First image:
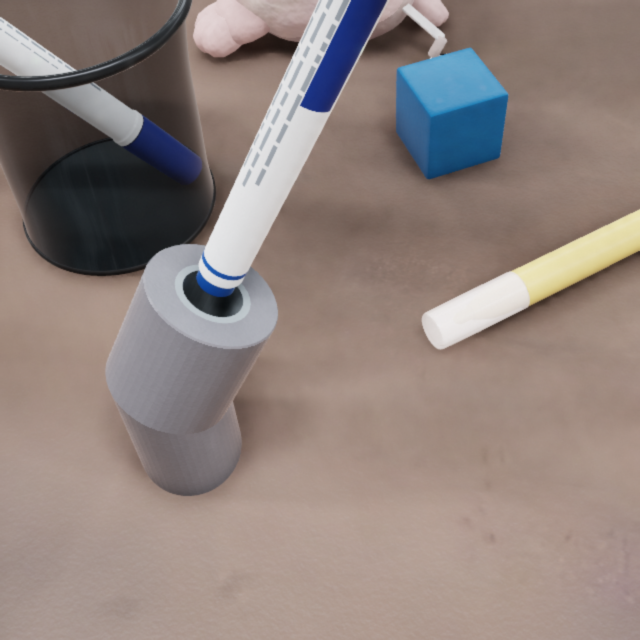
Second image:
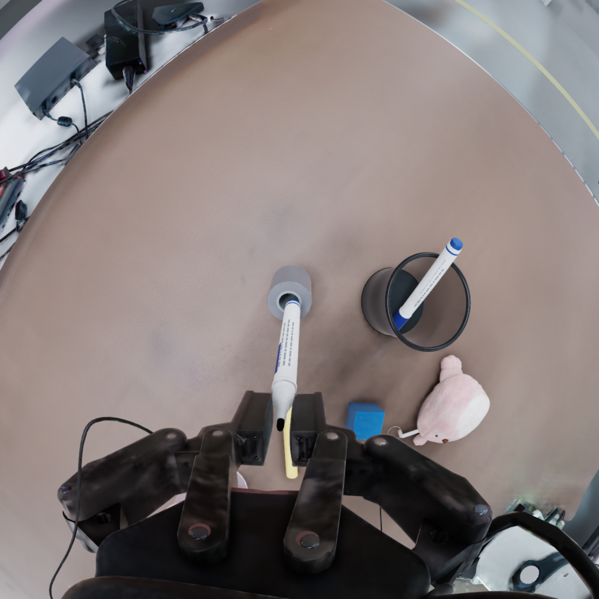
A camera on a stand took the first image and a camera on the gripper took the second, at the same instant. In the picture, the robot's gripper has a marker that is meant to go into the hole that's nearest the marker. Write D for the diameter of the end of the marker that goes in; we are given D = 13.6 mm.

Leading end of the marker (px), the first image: (214, 283)
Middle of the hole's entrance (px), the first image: (213, 293)
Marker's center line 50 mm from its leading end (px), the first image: (281, 147)
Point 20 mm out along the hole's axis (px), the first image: (238, 242)
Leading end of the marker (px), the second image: (293, 304)
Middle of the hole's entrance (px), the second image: (289, 302)
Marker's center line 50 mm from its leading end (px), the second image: (289, 335)
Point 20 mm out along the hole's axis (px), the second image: (287, 313)
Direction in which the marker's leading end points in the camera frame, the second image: [0.03, -0.45, 0.89]
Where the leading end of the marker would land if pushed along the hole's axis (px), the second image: (293, 304)
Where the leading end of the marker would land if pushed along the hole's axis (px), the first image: (214, 283)
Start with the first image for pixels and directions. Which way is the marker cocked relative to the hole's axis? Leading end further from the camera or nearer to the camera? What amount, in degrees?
Further, 0.6°
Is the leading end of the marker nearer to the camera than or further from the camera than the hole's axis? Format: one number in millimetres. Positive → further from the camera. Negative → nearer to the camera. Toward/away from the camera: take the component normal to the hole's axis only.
4.0
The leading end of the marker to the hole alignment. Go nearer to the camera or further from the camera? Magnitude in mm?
Nearer, 4.0 mm
